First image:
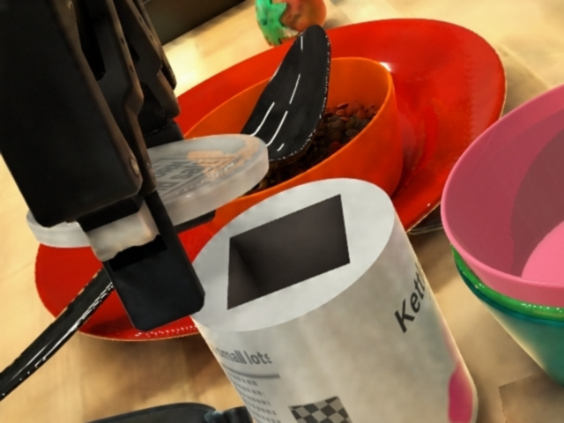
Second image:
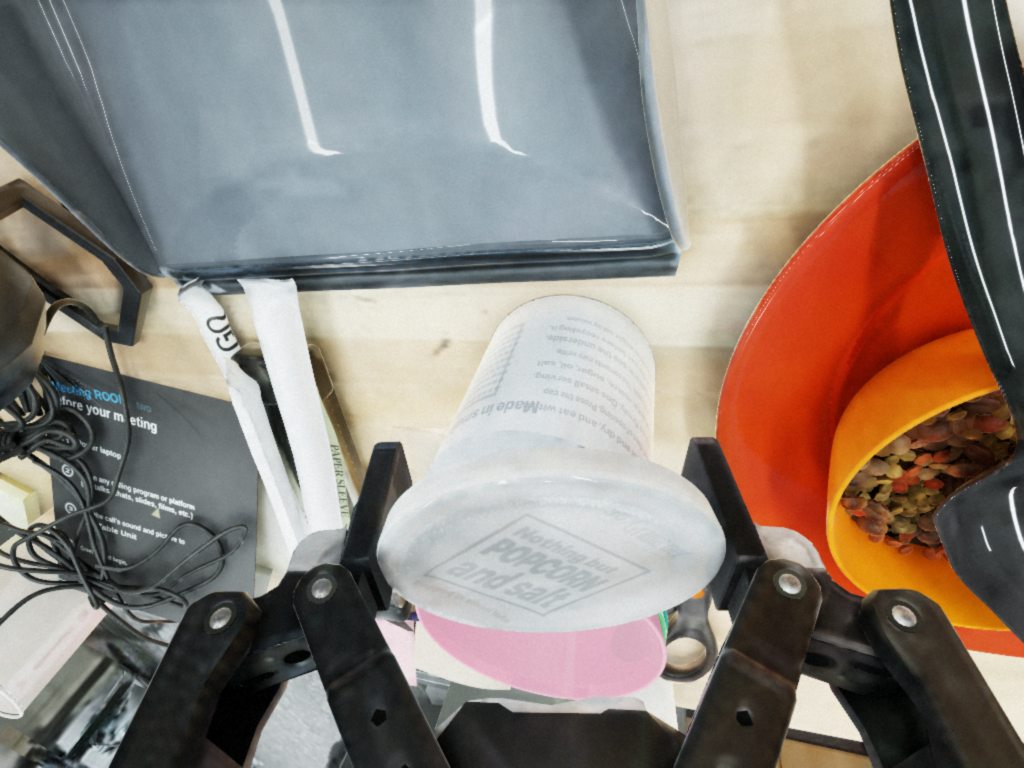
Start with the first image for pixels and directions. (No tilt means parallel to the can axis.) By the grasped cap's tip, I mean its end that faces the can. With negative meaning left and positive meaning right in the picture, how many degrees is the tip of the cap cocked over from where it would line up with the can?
-13°
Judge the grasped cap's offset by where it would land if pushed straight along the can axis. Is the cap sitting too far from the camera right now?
Yes
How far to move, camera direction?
16.5 mm toward the camera.
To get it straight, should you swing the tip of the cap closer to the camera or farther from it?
farther
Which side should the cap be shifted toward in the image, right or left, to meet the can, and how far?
Right, 28.4 mm
